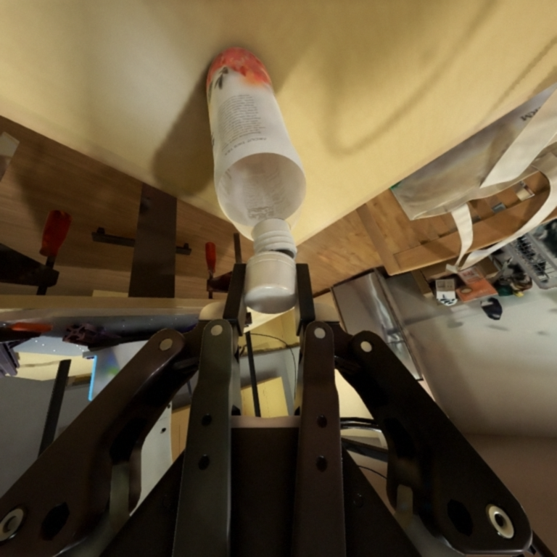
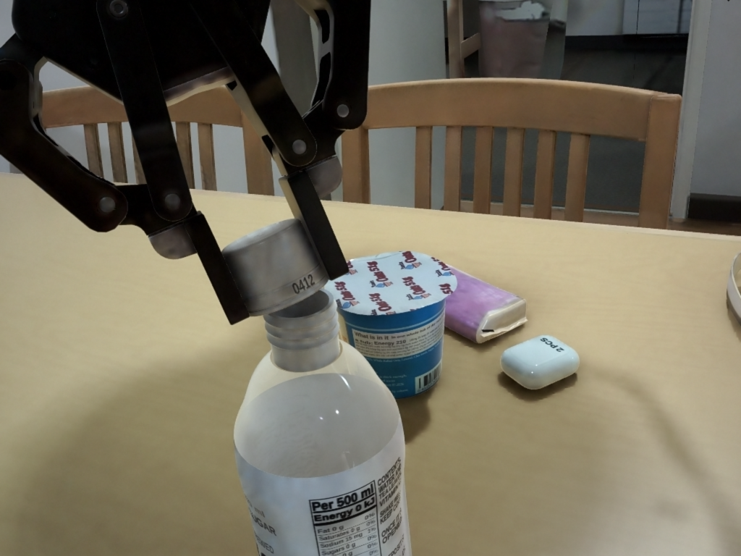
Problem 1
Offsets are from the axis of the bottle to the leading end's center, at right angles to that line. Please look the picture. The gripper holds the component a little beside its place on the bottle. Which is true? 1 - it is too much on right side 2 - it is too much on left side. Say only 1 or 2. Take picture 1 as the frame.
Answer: 2

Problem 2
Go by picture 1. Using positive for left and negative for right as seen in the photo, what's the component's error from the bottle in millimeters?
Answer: +5 mm

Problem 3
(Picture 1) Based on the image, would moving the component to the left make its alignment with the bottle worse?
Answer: Yes

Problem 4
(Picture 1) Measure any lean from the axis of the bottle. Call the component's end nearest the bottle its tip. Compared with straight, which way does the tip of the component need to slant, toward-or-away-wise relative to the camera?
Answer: Toward the camera

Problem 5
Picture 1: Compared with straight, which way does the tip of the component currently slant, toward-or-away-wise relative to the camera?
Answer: Away from the camera

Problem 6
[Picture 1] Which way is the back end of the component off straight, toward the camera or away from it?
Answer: Toward the camera, by 17.2°.

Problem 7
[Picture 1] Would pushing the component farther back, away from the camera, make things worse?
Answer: Yes

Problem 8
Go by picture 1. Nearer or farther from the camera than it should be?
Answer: farther

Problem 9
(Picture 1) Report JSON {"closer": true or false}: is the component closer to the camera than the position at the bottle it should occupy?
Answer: {"closer": false}

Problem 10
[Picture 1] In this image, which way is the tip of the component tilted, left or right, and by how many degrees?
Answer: Right, 9.6 degrees
